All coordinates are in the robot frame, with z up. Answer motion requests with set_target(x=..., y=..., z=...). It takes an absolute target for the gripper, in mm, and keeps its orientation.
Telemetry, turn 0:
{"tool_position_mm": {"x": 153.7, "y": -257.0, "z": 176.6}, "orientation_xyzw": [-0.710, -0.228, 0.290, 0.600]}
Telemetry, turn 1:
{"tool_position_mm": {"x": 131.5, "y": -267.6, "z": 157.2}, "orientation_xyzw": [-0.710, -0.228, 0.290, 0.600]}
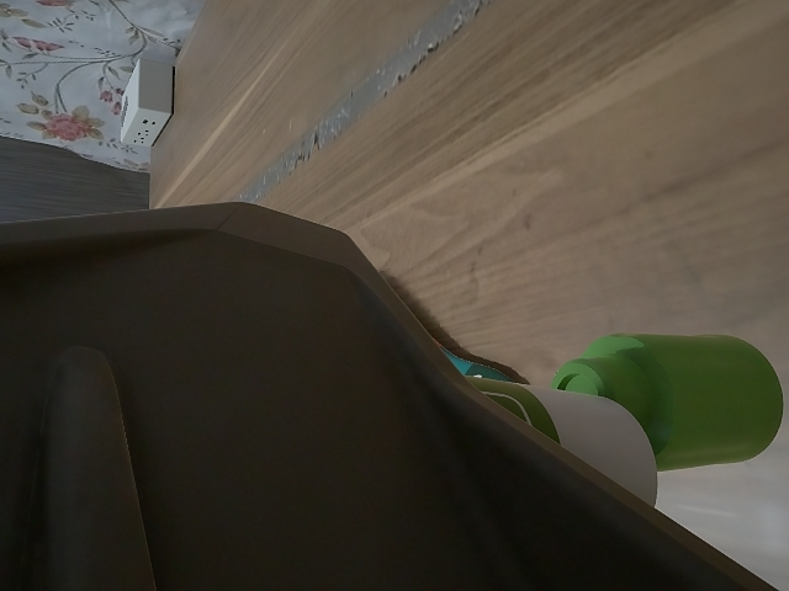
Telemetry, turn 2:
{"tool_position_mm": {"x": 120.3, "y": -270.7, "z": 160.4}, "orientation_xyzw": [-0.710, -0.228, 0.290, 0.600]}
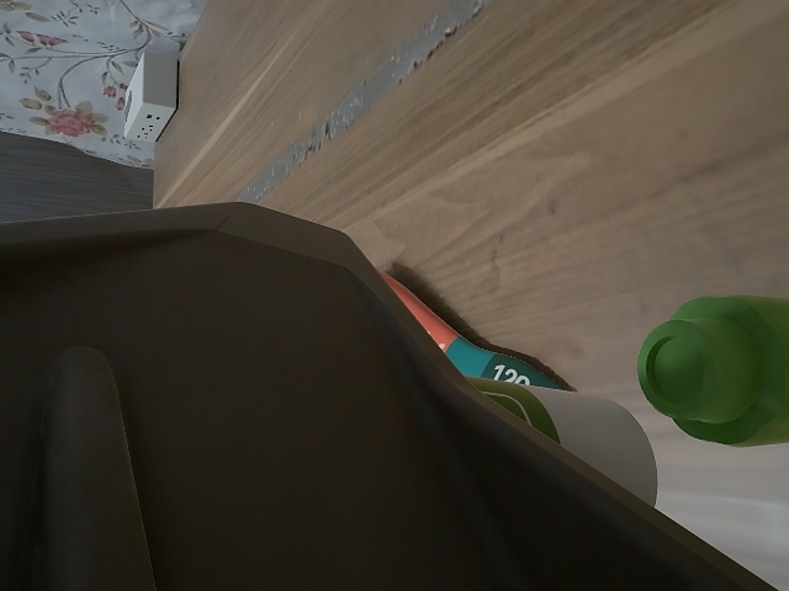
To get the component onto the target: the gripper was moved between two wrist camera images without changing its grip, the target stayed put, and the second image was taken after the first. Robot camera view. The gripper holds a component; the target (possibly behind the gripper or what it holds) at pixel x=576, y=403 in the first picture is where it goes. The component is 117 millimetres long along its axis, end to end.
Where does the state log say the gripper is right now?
{"x": 120.3, "y": -270.7, "z": 160.4}
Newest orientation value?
[-0.710, -0.228, 0.290, 0.600]
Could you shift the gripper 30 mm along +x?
set_target(x=150.3, y=-270.7, z=160.4)
